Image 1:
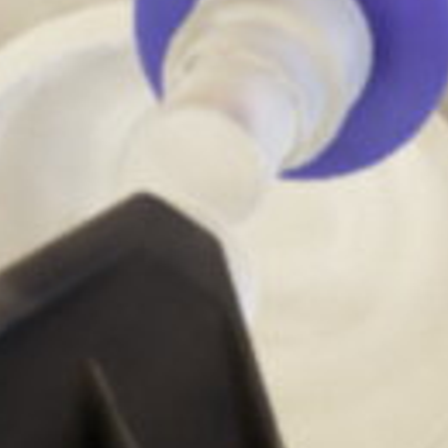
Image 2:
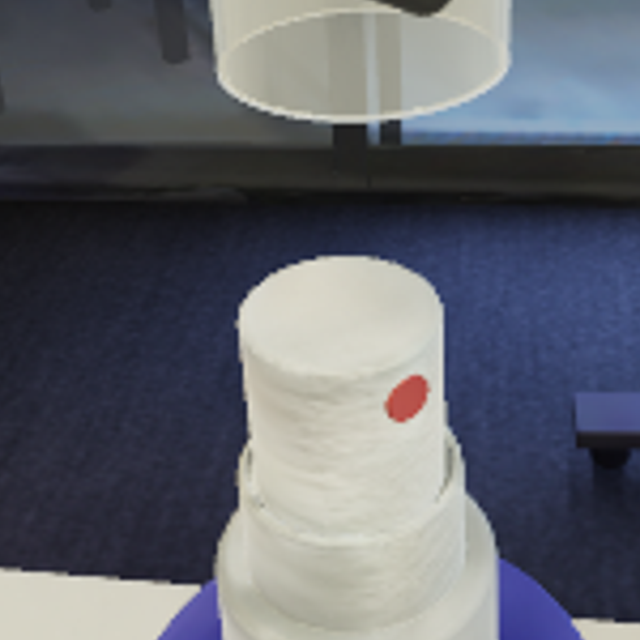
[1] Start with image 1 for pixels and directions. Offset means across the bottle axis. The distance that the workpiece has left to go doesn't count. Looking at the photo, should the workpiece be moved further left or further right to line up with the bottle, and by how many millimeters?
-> Further left, 2 mm
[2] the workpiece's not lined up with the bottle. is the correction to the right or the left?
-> to the left
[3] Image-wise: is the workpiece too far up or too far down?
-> Too far down
